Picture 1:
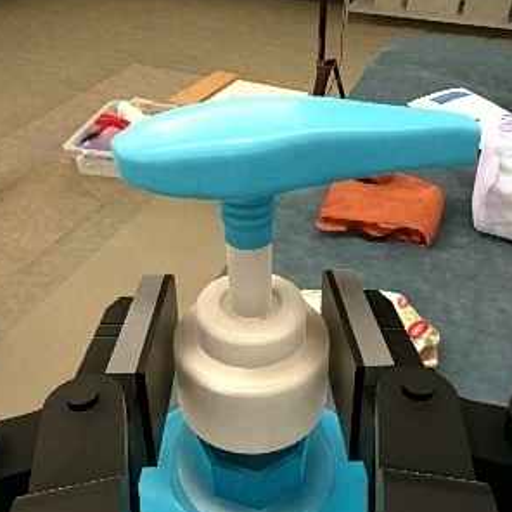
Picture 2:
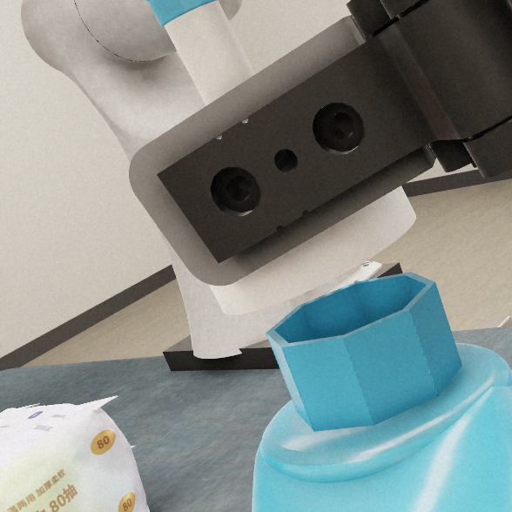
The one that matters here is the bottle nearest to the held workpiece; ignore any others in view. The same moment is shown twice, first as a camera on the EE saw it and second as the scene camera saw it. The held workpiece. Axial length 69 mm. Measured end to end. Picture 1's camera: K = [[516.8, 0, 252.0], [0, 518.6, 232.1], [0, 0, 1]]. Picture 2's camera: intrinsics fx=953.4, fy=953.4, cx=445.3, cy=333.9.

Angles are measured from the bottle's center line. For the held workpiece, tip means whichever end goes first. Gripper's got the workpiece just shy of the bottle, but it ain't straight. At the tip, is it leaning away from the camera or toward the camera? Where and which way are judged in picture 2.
Toward
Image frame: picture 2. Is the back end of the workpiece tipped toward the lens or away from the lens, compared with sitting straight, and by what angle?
Away from the lens, 2.0°
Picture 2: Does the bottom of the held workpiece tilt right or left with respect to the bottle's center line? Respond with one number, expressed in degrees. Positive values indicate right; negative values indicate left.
7.0
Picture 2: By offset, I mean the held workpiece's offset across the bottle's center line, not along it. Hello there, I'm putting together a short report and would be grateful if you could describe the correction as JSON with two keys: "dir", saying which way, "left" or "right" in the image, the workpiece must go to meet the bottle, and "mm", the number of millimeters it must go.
{"dir": "right", "mm": 2.1}
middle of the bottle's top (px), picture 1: (252, 418)
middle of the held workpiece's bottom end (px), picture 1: (252, 389)
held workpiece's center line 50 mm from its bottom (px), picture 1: (248, 205)
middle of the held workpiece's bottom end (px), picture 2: (319, 261)
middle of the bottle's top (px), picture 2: (350, 307)
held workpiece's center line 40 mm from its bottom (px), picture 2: (201, 32)
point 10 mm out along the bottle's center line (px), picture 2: (330, 252)
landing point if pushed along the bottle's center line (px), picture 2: (337, 310)
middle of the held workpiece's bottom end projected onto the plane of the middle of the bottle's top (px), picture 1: (253, 410)
